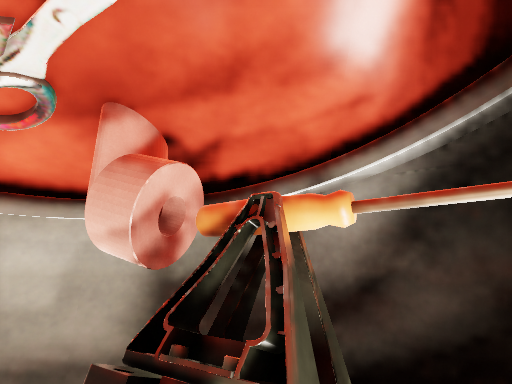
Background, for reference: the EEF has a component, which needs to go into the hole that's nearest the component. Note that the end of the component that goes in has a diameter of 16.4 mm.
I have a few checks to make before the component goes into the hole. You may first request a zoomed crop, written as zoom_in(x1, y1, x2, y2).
zoom_in(160, 140, 280, 260)
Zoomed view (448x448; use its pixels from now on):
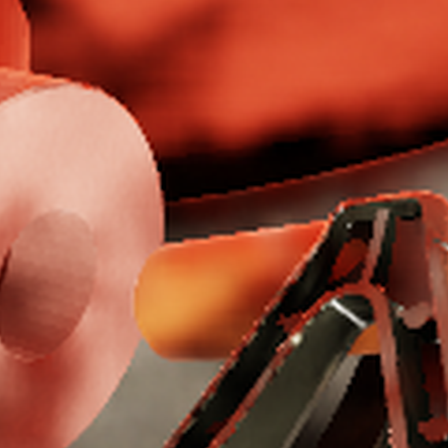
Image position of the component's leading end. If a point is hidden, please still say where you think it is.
(152, 305)
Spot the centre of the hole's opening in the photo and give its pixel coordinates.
(47, 284)
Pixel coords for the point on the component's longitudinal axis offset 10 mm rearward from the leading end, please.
(210, 299)
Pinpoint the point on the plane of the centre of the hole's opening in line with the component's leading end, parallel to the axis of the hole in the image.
(77, 283)
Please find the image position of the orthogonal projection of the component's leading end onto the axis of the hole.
(125, 307)
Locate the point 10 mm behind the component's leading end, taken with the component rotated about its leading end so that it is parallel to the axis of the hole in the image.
(214, 322)
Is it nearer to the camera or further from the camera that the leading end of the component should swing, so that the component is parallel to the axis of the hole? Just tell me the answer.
nearer
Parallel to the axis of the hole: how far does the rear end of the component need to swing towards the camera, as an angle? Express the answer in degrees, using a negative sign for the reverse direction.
-11
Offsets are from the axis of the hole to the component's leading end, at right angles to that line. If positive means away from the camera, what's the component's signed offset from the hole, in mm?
+6 mm
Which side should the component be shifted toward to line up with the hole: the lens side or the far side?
the lens side
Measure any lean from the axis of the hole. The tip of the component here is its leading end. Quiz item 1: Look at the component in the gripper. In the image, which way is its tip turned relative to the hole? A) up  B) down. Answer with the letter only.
B
